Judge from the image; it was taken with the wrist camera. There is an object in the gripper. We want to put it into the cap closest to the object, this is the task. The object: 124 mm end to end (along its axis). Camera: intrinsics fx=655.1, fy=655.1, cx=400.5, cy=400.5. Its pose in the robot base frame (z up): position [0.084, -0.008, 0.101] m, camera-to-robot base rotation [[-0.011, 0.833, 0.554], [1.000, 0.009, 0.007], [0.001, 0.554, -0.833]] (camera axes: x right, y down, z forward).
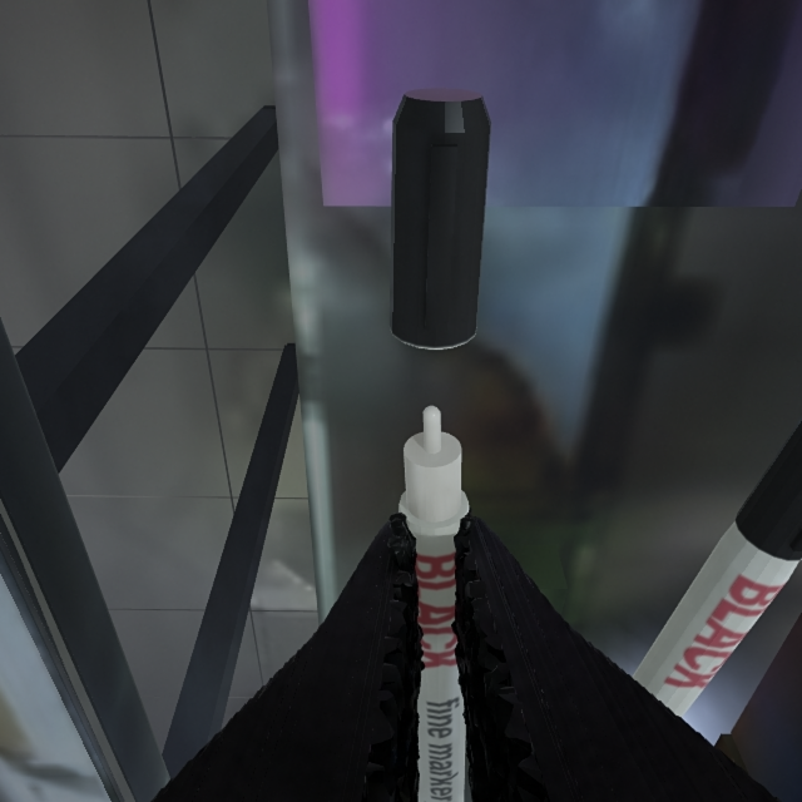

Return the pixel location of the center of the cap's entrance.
[433, 329]
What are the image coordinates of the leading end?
[431, 407]
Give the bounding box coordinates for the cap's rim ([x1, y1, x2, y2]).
[396, 313, 469, 347]
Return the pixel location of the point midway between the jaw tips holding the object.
[434, 546]
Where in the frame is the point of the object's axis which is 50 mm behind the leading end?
[437, 650]
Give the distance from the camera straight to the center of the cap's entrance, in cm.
7.8 cm
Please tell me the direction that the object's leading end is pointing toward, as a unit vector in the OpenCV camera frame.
[-0.05, -0.82, -0.57]
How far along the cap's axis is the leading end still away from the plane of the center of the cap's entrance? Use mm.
9.3 mm
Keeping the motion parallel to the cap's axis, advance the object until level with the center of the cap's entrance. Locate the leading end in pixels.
[434, 340]
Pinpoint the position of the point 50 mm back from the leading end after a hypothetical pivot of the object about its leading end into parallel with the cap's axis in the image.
[420, 655]
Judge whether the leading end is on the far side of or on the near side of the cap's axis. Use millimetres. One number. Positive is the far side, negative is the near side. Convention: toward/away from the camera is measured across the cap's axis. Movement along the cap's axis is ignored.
-2.7
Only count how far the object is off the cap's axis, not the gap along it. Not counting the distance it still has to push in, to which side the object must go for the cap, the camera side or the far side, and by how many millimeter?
To the far side, 2.7 mm.
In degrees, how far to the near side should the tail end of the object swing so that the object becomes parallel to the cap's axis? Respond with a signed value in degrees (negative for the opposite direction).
+1
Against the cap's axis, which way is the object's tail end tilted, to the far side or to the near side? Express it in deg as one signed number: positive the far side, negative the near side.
+1
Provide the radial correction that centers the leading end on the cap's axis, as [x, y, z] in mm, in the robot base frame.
[0.0, -0.1, -2.8]
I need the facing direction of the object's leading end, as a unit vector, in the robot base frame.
[-1.00, -0.06, 0.03]
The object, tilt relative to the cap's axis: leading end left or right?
Left
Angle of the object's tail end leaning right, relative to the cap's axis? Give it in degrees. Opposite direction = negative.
+3
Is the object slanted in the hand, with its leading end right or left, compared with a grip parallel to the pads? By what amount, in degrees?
0°
